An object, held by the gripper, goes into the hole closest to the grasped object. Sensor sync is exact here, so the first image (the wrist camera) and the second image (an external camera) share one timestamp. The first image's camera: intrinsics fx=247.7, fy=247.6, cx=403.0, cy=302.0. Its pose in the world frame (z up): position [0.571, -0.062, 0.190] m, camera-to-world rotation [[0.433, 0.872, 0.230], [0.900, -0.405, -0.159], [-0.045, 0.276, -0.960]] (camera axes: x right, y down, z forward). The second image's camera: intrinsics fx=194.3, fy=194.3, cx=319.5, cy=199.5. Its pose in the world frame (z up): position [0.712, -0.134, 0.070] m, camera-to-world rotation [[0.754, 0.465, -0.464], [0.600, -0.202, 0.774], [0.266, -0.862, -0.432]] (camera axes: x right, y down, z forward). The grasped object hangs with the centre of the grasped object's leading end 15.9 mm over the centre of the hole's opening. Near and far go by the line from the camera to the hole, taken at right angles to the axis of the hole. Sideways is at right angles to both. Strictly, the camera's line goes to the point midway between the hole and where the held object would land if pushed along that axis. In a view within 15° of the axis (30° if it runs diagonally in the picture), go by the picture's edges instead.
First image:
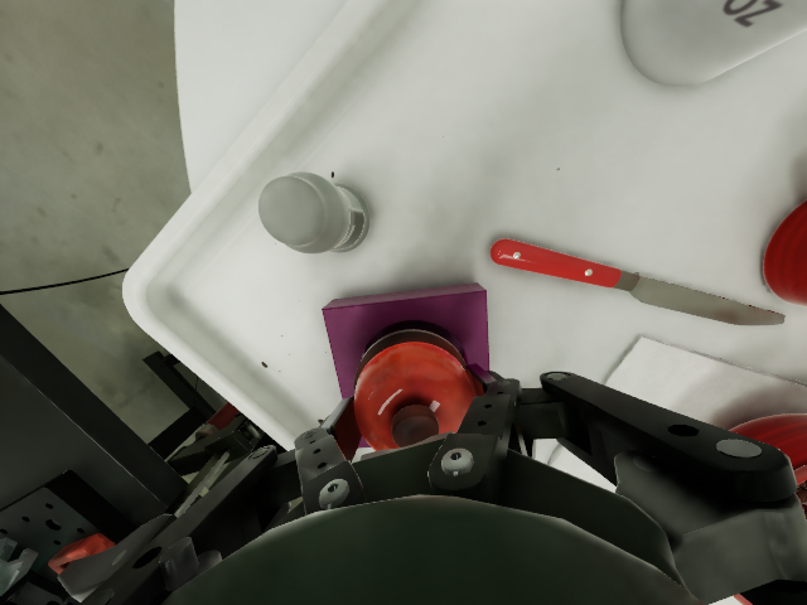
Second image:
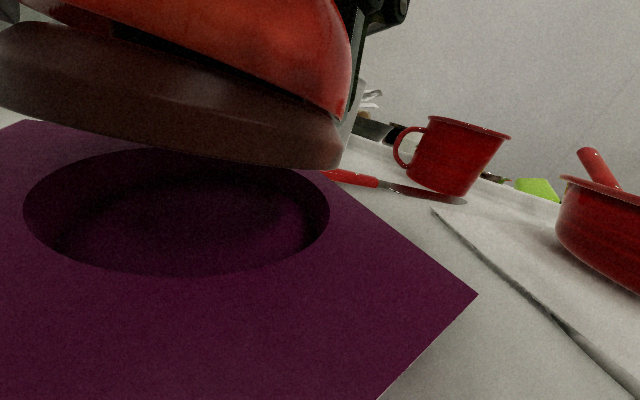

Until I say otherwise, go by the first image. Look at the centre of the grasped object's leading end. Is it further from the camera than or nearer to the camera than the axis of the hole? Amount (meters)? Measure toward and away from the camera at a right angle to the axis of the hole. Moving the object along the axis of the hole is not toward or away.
0.0002 m further
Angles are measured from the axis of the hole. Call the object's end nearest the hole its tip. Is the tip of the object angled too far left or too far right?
Too far left
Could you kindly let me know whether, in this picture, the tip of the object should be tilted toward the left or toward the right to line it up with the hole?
The tip should be tilted toward the right.
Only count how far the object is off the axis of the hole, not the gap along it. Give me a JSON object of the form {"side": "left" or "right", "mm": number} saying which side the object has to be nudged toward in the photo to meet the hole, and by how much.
{"side": "right", "mm": 1.0}
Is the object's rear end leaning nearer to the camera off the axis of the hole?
yes
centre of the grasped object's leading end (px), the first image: (412, 384)
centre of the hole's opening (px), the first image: (413, 370)
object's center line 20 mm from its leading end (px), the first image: (413, 400)
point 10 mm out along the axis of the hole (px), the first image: (413, 379)
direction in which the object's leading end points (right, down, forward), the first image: [-0.01, -0.12, 0.99]
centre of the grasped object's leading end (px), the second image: (221, 136)
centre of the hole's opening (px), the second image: (222, 184)
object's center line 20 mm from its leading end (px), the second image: (229, 60)
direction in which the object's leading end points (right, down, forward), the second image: [-0.24, 0.93, 0.28]
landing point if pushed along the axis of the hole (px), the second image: (219, 184)
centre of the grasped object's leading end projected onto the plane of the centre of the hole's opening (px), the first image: (412, 371)
